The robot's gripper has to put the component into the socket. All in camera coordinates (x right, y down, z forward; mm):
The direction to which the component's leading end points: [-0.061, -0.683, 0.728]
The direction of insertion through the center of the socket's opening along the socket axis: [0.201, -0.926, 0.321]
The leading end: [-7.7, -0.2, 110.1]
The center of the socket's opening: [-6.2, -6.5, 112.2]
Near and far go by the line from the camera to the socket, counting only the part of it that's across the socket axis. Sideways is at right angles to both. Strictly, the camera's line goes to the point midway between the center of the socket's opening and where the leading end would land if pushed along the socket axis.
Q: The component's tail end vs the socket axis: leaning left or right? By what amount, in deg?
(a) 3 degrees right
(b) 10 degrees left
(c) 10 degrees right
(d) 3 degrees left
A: c
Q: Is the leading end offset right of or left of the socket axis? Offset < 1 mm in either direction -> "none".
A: none
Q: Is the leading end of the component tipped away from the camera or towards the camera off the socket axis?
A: Away
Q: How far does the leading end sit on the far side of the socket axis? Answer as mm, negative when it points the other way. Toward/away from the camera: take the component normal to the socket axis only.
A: 0.0
